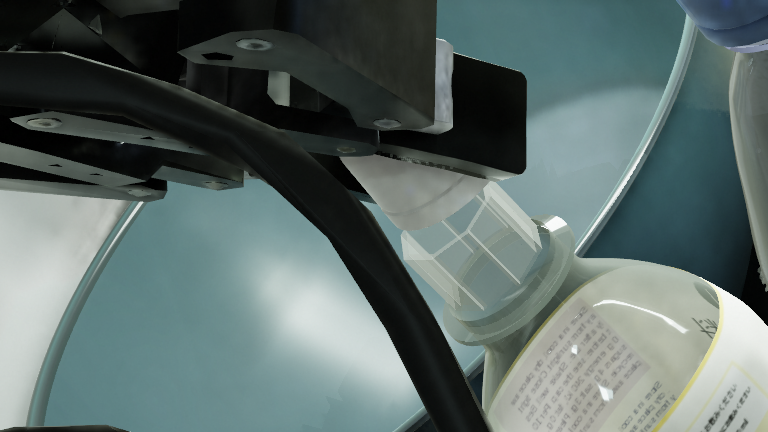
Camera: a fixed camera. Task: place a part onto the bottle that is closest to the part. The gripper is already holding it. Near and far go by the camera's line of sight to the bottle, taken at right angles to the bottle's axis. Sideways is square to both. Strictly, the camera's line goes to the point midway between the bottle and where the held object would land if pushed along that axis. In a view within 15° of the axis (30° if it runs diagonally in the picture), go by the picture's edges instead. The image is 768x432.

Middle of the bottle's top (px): (444, 216)
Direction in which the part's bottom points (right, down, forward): [0.61, 0.69, 0.39]
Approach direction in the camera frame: [0.64, 0.64, 0.43]
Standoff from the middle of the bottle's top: 1.9 mm
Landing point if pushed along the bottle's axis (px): (456, 185)
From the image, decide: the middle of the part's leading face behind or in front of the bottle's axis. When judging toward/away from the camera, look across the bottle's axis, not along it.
Behind
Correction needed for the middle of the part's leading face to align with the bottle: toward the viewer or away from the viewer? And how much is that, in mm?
Toward, 6.3 mm
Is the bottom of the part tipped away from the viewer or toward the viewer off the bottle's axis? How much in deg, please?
Toward, 3°
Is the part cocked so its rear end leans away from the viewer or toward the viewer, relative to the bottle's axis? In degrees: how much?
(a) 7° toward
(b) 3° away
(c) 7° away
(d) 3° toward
b
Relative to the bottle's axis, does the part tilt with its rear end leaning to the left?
No
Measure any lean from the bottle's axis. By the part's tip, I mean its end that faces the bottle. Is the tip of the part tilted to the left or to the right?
The tip is tilted to the left.
